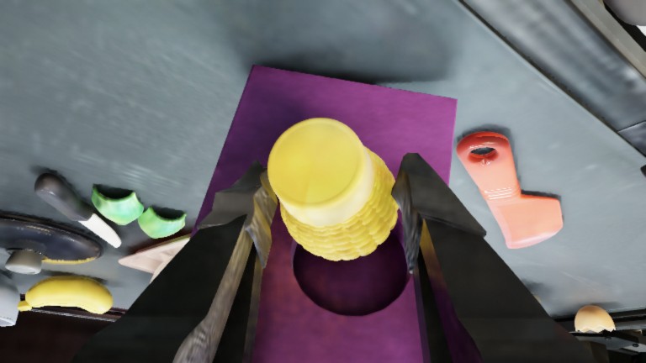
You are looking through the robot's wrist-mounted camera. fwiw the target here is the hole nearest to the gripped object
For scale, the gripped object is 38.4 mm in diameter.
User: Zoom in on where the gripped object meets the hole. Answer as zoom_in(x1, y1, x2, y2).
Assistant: zoom_in(200, 50, 510, 360)
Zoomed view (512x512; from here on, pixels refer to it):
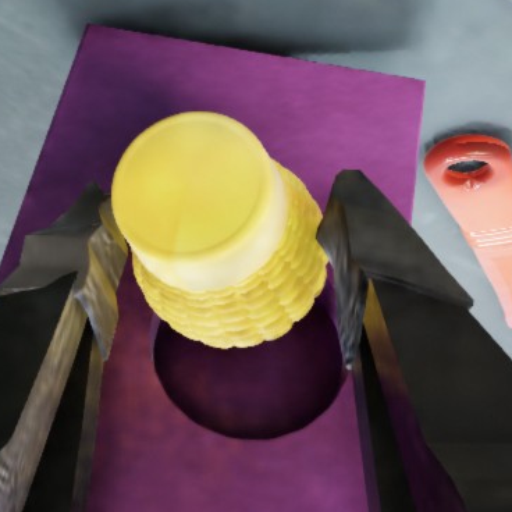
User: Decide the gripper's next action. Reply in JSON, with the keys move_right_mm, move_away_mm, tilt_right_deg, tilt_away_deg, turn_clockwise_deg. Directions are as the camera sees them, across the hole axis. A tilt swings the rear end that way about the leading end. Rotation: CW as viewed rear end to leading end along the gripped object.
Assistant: {"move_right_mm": 5.2, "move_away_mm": -14.2, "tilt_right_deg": 12, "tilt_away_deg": 8, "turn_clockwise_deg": 0}
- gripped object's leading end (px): (235, 256)
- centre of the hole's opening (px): (250, 335)
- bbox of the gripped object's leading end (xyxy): [148, 173, 327, 349]
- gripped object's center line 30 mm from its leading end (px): (202, 204)
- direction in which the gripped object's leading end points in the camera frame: [0.23, 0.34, 0.91]
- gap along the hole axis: 6.1 mm
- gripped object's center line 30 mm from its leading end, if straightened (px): (242, 186)
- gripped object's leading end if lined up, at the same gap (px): (252, 326)
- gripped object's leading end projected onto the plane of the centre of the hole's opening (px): (234, 268)
